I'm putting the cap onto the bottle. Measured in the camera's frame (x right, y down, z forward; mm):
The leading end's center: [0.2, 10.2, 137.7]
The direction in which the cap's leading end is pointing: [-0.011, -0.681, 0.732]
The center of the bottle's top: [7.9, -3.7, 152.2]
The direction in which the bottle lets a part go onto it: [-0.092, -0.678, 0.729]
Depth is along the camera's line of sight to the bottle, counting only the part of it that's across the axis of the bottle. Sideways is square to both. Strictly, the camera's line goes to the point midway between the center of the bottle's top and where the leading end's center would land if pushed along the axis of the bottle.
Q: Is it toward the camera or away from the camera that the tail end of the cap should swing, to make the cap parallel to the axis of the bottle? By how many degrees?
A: away, 0.6 degrees

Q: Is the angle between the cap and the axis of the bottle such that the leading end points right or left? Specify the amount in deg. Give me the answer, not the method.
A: right, 4.6 degrees

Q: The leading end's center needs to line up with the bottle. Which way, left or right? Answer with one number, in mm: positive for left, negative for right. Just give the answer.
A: -9.4
